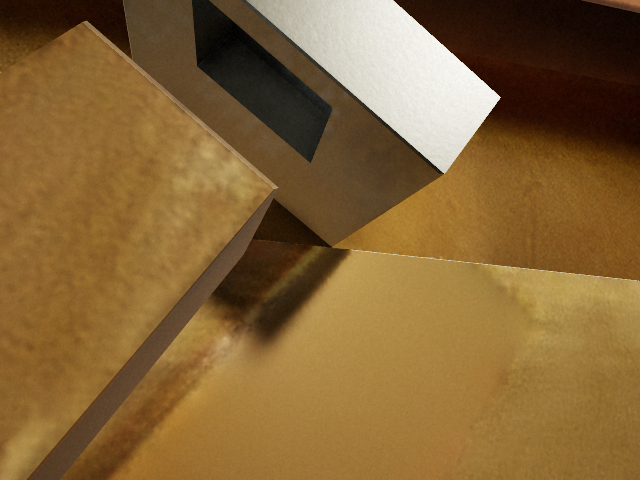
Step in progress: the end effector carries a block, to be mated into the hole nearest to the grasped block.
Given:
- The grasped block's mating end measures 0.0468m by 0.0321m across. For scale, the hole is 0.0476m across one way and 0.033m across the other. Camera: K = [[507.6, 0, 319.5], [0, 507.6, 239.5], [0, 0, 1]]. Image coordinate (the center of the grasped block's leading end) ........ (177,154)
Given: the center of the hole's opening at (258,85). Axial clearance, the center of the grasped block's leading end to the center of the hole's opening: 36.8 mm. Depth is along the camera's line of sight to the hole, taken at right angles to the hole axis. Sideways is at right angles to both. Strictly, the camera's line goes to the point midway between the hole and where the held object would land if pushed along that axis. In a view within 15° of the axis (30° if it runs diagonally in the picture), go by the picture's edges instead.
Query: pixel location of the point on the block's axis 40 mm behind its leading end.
(10,301)

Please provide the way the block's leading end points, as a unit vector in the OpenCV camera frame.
[0.51, -0.67, 0.53]

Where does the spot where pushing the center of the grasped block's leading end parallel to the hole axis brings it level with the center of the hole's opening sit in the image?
(289,40)

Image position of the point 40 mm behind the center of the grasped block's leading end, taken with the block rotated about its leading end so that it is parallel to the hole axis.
(21,311)

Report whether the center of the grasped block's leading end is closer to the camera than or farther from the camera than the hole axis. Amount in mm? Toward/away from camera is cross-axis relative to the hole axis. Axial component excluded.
Closer, 26.4 mm

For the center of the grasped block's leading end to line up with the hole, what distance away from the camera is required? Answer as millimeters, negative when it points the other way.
26.4

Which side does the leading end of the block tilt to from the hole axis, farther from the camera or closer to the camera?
Farther

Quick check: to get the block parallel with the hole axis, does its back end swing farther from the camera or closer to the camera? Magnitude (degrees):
Farther, 13°

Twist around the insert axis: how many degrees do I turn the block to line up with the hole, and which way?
2°, counterclockwise

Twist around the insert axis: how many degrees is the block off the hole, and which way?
2°, clockwise

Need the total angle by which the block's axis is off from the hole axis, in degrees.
13°
